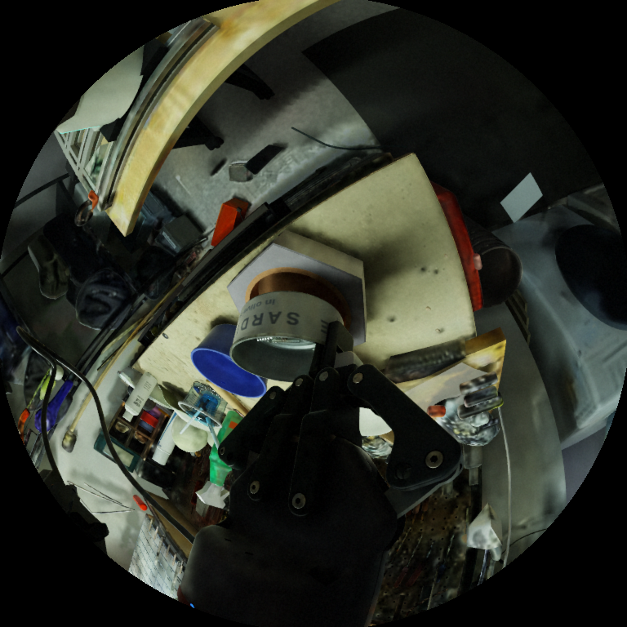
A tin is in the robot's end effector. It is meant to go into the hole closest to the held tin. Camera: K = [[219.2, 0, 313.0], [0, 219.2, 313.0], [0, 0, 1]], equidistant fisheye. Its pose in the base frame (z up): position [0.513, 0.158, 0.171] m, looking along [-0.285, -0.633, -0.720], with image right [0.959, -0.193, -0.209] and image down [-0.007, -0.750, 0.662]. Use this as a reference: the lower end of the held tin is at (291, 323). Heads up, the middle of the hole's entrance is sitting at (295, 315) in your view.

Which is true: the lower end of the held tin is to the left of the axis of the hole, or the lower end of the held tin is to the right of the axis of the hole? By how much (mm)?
Left, 0.7 mm

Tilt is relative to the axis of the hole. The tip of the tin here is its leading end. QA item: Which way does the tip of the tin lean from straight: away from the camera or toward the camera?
The tip leans 8° toward the camera.

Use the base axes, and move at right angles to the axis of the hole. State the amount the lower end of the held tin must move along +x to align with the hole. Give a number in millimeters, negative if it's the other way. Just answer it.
0.2

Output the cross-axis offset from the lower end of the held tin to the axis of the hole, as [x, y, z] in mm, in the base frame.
[0.2, -0.9, 0.0]

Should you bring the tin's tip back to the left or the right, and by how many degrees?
The right, 13°

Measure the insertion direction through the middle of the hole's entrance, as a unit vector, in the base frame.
[0.00, 0.00, -1.00]

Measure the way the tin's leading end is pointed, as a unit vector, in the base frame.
[-0.13, 0.24, -0.96]

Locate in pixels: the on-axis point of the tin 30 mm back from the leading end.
(287, 358)

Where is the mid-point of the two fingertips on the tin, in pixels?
(337, 332)

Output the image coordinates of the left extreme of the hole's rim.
(249, 296)

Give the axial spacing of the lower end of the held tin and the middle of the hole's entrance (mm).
11.0 mm

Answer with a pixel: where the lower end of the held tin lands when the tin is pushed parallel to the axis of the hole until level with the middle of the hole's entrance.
(295, 314)
